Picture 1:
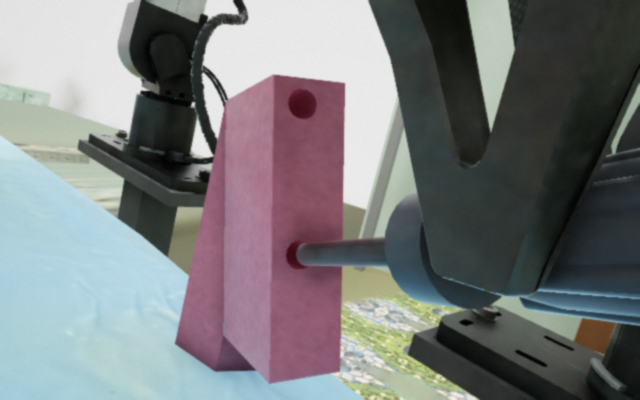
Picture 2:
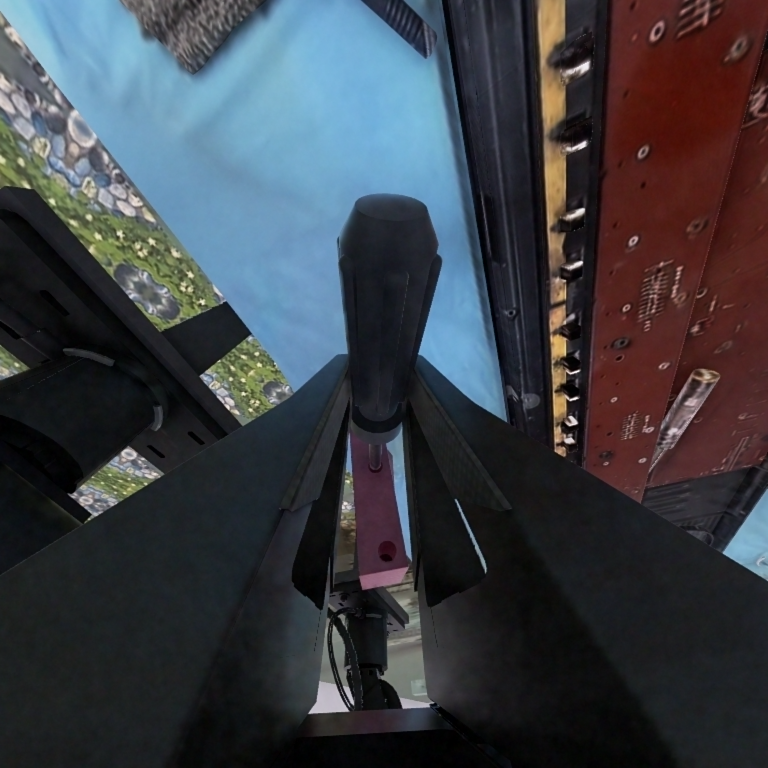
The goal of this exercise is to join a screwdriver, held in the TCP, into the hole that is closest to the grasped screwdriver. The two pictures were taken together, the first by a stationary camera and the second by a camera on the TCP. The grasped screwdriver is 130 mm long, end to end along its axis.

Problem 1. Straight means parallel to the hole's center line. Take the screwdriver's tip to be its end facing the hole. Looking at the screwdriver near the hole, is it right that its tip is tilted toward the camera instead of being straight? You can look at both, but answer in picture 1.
No
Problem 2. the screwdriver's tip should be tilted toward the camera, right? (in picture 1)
yes
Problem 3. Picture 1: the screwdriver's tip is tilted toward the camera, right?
no
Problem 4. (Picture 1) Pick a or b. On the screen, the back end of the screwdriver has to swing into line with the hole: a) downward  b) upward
a
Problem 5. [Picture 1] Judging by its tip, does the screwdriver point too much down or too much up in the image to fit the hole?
down
